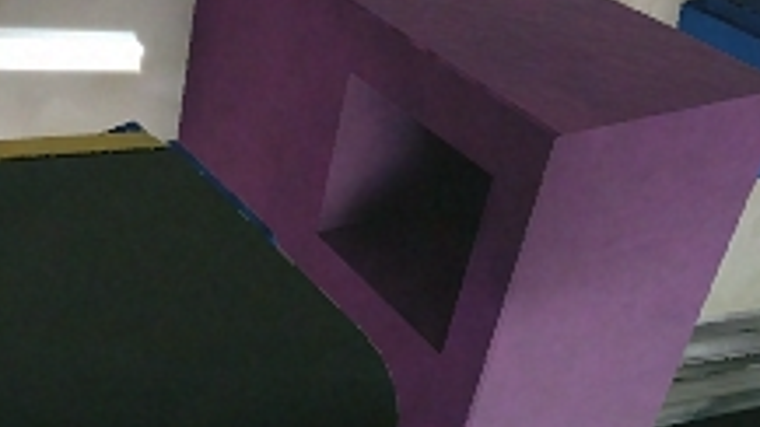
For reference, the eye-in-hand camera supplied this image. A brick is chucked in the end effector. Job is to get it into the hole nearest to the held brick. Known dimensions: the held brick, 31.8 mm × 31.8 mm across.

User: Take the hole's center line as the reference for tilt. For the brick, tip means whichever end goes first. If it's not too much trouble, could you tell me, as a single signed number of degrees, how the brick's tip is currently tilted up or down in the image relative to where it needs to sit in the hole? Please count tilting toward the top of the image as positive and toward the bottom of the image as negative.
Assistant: +10°

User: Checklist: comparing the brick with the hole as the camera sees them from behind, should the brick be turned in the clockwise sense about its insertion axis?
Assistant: No

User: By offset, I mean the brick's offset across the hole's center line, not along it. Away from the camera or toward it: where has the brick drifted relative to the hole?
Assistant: Away from it
